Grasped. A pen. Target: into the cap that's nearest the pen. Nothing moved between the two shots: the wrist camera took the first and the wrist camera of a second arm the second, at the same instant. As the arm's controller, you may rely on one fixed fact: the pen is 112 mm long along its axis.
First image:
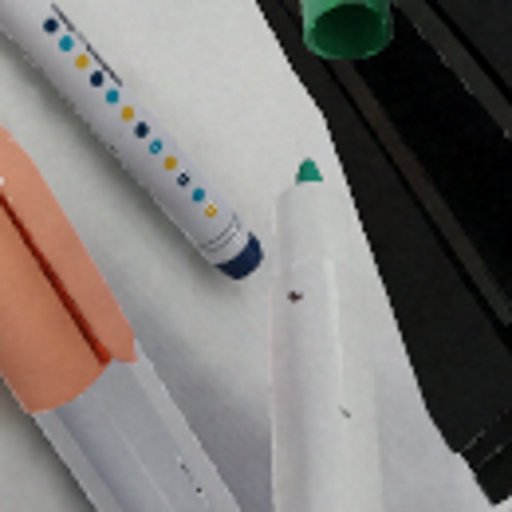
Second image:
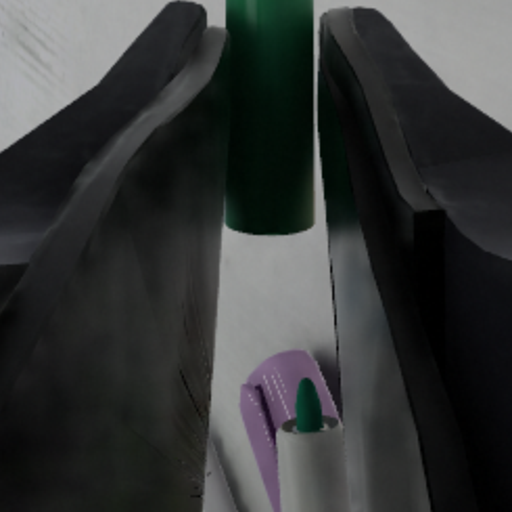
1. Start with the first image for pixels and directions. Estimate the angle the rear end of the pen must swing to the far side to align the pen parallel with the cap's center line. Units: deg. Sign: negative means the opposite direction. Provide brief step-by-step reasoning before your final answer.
Leading end at [307, 159]
30 mm back along its center line: [321, 373]
If it were straight, that would be at [321, 360]
The difference has a component of 14.2 px to the far side
At about 4.71 px/mm, that's 14.2 / 4.71 = 3.0 mm
Its rear end leans asin(3.0 / 30) = 6° that way, so its leading end points to the near side
So: -6

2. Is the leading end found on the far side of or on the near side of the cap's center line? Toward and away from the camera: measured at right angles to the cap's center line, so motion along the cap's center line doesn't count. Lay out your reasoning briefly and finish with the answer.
The first image: leading end at [307, 159], cap at [349, 31]
The second image: leading end at [305, 377], cap at [269, 227]
Let g be the gap along the axis, d the offset away from the first image's camera, and s the offset to the right in the first image
s ≈ -7.0 mm
In the first image it looks 15.4 mm out along the axis: 0.69 g + 0.72 d + 0.02 s = 15.4
In the second image it looks 19.6 mm out along the axis: 0.99 g + 0.08 d + 0.15 s = 19.6
Solving: g = 20.7 mm, d = 1.7 mm
So: Far side
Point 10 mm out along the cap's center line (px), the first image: [355, 84]
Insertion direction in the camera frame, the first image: [0.01, -0.78, 0.62]
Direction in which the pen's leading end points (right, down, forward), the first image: [0.00, -0.84, 0.54]
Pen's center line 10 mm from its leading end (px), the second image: [312, 455]
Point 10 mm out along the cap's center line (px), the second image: [269, 305]
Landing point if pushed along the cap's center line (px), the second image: [305, 221]
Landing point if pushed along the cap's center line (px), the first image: [298, 44]
